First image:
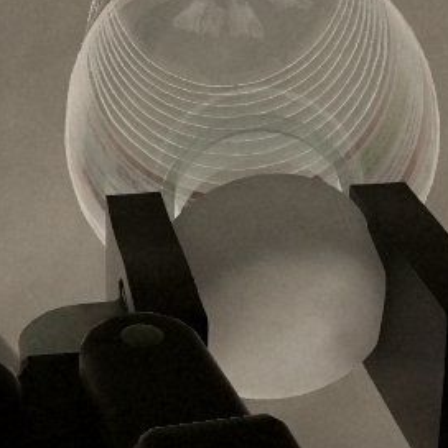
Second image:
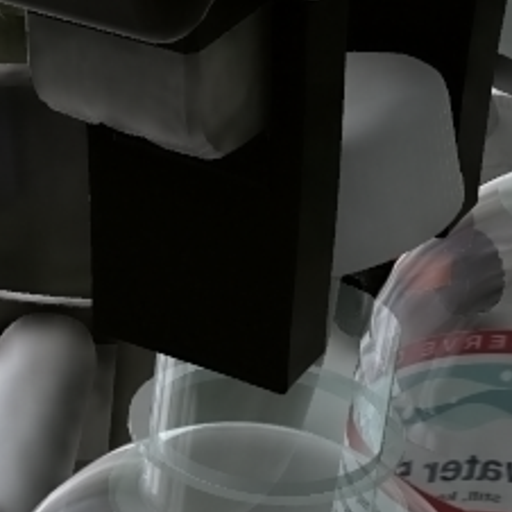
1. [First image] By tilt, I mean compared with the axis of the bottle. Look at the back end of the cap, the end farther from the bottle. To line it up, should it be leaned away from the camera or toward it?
Toward it

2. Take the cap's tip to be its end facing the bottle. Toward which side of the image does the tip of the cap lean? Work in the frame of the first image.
Left

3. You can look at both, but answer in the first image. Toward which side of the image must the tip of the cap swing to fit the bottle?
Right

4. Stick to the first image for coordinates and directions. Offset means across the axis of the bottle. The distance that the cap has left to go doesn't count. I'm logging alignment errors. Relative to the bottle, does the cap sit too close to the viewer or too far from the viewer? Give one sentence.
It sits too close to the viewer.
